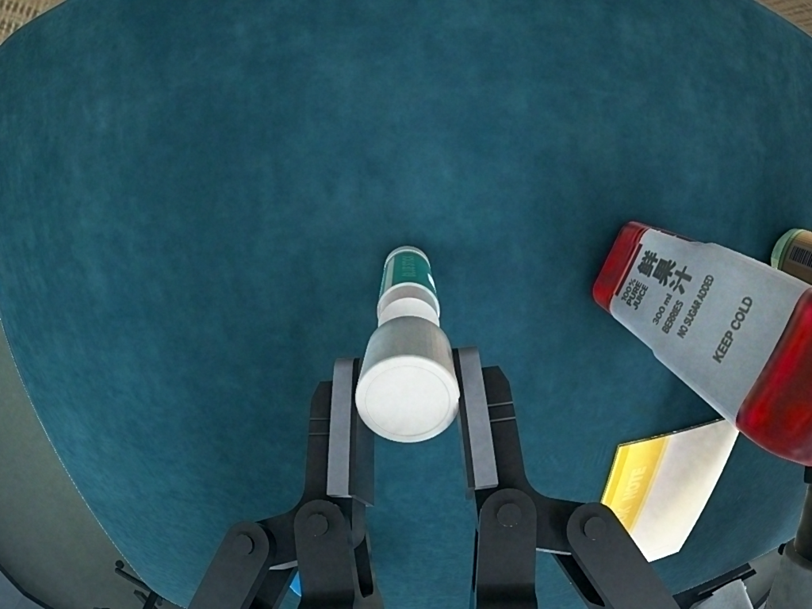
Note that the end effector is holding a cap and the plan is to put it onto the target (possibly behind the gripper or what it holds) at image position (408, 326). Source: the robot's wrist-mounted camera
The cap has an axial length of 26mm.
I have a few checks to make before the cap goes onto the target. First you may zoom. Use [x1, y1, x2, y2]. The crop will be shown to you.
[330, 280, 540, 490]
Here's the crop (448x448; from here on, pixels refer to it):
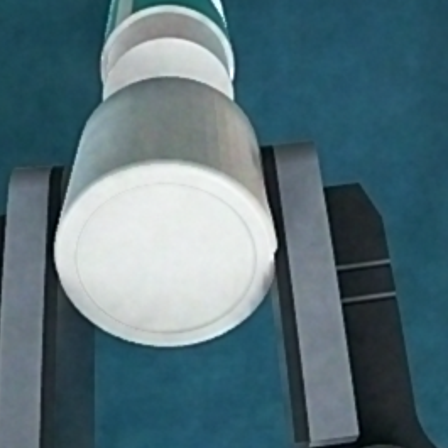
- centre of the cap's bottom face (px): (168, 160)
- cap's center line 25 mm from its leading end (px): (165, 258)
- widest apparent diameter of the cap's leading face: 180 px
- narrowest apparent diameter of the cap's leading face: 160 px
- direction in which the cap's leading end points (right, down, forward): [0.02, -0.32, 0.95]
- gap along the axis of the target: 24.8 mm
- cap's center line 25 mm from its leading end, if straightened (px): (170, 261)
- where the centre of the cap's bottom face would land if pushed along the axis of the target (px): (167, 91)
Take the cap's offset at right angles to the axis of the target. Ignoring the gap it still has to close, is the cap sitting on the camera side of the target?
Yes
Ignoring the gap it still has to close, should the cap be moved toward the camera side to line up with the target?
No
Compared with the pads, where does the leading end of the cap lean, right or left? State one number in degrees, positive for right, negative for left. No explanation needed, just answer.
-1
